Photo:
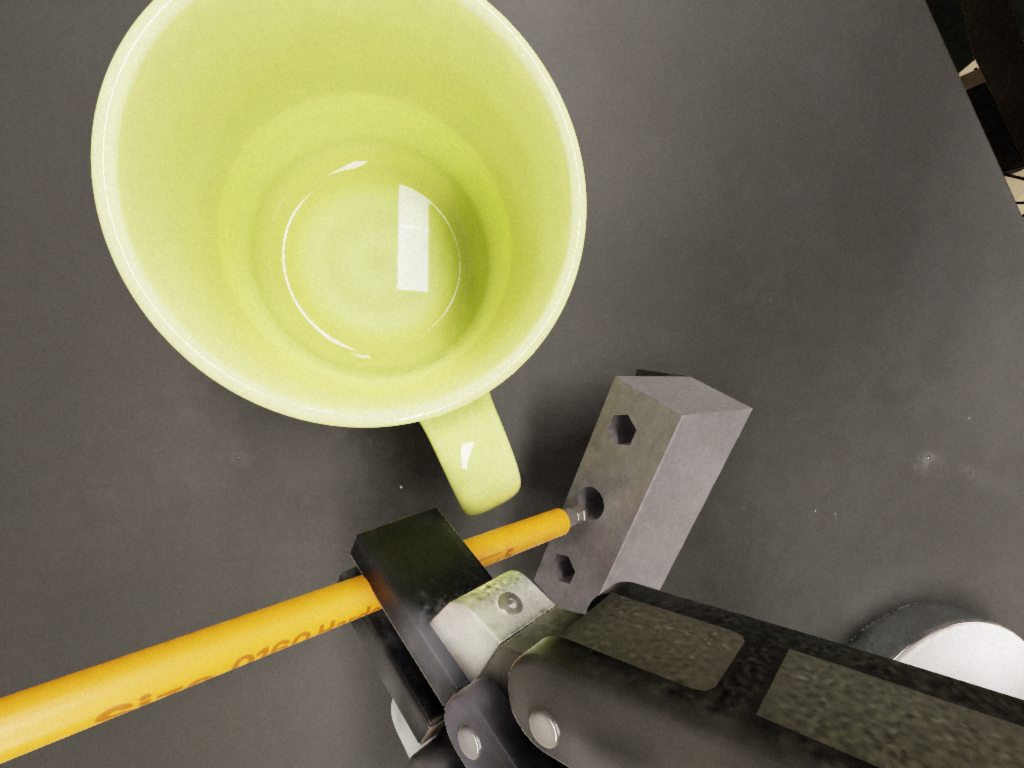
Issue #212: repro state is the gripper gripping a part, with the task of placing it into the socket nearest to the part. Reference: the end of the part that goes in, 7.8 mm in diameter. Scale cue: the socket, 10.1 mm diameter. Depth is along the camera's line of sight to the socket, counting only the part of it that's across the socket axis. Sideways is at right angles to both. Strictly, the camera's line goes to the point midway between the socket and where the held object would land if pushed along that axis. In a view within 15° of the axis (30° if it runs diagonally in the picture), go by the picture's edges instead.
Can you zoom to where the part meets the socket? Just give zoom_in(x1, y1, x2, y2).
zoom_in(500, 440, 620, 560)
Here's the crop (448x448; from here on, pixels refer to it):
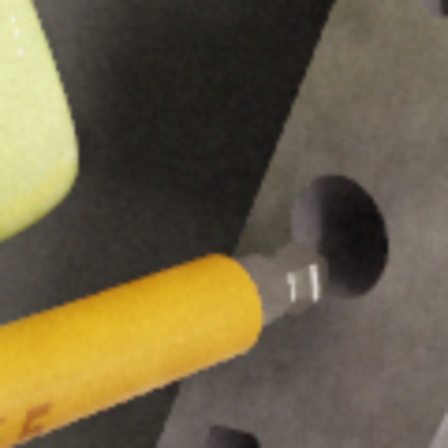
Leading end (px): (311, 271)
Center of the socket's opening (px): (338, 235)
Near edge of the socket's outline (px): (384, 222)
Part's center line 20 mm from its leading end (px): (149, 332)
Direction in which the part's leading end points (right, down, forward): [0.72, -0.05, 0.70]
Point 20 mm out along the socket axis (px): (170, 281)
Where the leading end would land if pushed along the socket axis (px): (314, 270)
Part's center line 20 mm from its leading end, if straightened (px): (142, 319)
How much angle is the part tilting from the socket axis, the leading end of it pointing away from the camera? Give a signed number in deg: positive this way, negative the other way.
1
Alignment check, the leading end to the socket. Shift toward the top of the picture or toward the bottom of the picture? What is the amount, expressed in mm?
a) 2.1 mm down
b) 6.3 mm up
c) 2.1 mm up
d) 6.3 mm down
c
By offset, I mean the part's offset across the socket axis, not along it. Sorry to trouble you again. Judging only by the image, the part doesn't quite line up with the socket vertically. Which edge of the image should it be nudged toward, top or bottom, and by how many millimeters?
Top, 2.1 mm
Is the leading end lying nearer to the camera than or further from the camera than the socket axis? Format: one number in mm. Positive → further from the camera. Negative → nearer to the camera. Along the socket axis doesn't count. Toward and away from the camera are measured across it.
3.6
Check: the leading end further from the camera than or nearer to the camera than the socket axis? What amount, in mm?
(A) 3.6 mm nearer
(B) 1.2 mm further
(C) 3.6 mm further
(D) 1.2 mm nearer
C
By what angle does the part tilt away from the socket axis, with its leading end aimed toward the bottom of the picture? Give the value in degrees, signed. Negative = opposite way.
-3
